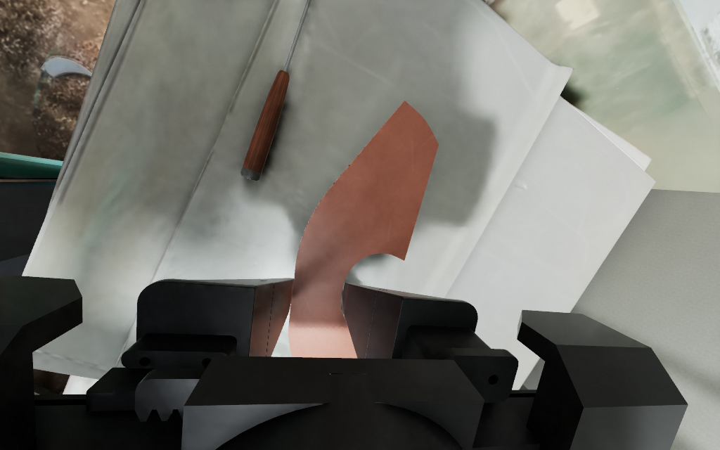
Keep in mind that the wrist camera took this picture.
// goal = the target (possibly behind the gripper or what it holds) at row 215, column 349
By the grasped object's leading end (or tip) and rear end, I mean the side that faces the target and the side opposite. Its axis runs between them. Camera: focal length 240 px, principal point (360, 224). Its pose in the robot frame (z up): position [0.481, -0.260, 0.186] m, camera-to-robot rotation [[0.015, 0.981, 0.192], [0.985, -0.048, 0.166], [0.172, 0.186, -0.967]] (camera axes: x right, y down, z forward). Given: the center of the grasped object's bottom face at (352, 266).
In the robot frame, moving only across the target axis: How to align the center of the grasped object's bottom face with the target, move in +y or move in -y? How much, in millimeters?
4.6 mm +y

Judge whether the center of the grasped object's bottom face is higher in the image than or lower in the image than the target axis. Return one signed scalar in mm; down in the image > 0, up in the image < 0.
24.6

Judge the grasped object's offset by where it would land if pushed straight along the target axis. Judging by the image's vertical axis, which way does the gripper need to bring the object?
Up

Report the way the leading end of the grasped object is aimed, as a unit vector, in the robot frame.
[-0.11, 0.02, -0.99]

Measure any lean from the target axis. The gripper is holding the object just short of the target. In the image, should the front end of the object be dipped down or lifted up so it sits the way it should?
down

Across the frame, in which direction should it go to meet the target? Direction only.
right

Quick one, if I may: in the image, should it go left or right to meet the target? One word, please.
right

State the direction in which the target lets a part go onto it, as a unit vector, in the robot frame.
[0.00, 0.00, -1.00]
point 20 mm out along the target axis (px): (353, 219)
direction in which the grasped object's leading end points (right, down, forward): [-0.15, -0.29, 0.94]

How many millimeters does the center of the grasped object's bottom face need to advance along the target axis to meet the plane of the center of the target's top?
Can't tell exactly when looking along the axis: about 30 to 49 mm. A look from the side would settle it.
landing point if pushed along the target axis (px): (344, 247)
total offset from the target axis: 25.0 mm
